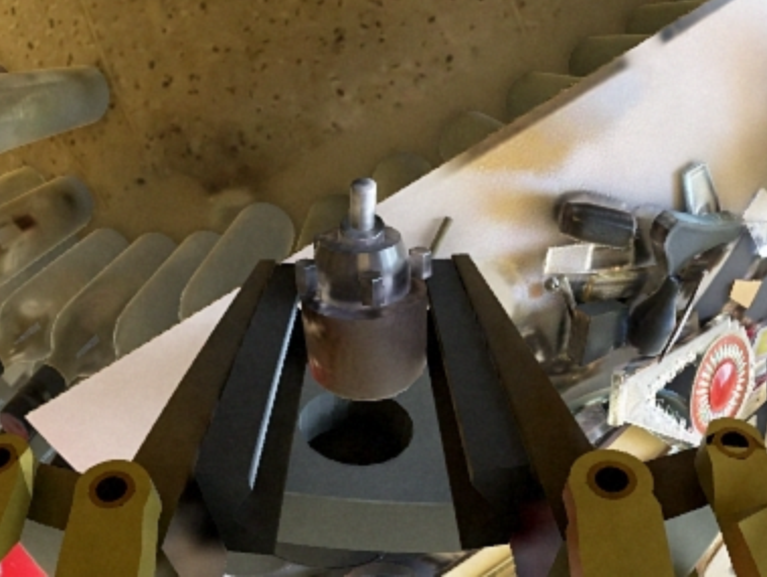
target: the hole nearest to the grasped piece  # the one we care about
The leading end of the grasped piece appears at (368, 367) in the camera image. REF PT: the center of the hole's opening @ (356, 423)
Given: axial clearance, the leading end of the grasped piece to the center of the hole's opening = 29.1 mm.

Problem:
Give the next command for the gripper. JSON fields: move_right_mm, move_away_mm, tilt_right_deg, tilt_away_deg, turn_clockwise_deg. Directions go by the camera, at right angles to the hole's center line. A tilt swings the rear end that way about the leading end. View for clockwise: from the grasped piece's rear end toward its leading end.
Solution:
{"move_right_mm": -1.4, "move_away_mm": 9.4, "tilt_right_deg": 8, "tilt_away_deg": 1, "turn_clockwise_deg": 0}
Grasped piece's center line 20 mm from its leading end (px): (363, 298)
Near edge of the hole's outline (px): (351, 465)
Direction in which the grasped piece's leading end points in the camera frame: [0.03, 0.96, 0.28]
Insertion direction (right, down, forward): [-0.11, 0.96, 0.26]
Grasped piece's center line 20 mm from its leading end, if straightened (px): (375, 298)
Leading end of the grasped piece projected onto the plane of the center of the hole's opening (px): (359, 446)
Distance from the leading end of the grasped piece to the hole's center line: 9 mm
